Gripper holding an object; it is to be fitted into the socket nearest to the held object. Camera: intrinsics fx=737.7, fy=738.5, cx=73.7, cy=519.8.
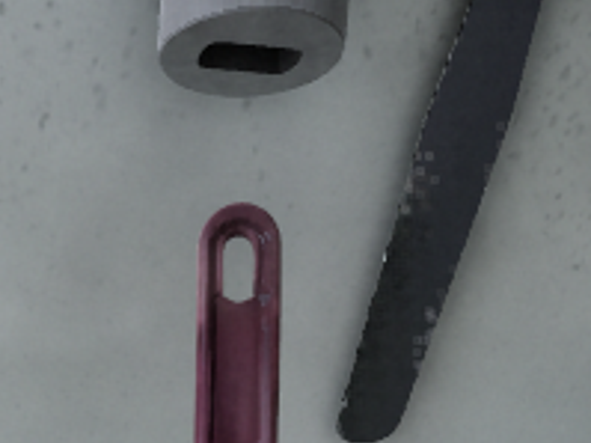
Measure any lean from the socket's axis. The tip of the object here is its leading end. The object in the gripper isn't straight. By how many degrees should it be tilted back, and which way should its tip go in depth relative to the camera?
16°, tip toward the camera

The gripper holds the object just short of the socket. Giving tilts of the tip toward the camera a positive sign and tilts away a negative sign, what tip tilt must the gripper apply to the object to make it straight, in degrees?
+16°

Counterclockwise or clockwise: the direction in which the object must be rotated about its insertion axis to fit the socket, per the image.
clockwise

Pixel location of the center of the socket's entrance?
(248, 58)

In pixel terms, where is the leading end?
(239, 207)

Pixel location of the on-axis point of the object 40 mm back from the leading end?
(237, 366)

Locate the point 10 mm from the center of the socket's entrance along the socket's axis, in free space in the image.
(245, 104)

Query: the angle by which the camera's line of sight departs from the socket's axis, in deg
66 degrees

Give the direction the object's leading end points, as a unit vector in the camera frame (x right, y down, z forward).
[0.04, -0.99, 0.15]

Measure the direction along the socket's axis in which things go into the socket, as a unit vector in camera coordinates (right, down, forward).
[0.04, -0.99, -0.14]

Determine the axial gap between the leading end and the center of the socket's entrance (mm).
33.3 mm

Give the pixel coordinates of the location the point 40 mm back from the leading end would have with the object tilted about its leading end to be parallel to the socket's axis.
(227, 376)

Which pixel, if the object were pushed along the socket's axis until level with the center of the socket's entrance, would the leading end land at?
(249, 58)
